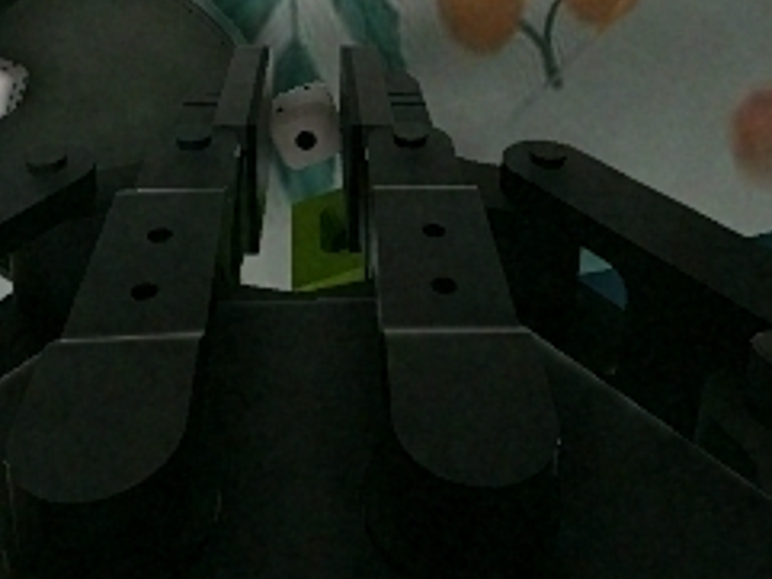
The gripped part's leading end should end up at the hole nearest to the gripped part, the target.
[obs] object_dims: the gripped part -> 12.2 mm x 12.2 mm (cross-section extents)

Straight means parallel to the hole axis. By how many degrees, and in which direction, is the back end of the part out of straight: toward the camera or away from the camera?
6°, away from the camera
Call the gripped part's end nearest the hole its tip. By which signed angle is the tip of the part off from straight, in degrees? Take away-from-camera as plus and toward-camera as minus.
-6°
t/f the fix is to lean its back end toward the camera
true
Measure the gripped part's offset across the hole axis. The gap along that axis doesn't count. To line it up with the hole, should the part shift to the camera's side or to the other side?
the camera's side
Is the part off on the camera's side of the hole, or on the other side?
the other side
